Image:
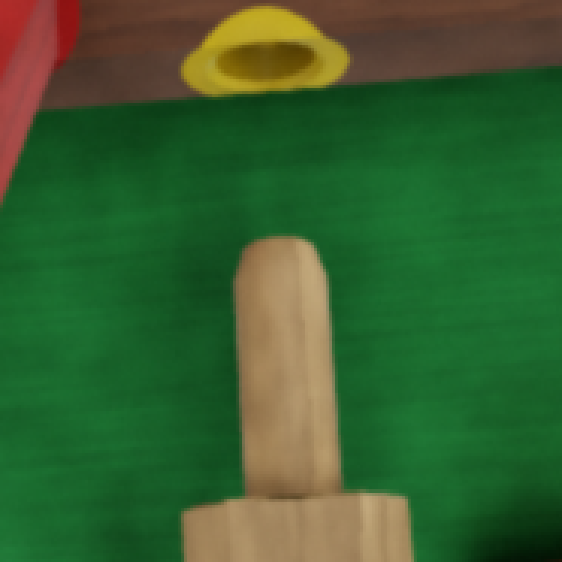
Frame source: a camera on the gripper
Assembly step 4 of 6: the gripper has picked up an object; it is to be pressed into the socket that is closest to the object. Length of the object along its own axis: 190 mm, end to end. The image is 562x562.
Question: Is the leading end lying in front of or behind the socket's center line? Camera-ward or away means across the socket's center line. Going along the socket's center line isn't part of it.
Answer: Behind
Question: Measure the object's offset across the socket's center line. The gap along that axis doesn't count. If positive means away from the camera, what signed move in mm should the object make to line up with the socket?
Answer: -6 mm
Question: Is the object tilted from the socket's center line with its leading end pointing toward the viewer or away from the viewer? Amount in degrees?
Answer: Away, 4°
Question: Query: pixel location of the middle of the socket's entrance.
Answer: (265, 66)
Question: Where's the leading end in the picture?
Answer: (278, 246)
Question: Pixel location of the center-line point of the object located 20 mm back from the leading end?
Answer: (292, 478)
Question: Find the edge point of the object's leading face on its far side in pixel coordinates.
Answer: (278, 258)
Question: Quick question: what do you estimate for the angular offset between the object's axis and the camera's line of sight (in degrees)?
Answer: 72°
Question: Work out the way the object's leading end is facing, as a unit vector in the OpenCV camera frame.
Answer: [-0.05, -0.96, 0.27]
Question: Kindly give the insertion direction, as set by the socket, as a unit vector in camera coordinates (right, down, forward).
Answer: [-0.05, -0.98, 0.20]
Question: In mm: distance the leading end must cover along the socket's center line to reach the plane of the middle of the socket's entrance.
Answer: 14 mm
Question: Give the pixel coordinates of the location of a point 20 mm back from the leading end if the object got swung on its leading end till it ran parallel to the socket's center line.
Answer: (292, 480)
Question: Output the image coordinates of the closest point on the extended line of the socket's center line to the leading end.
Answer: (275, 227)
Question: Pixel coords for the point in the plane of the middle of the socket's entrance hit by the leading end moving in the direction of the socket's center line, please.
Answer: (268, 94)
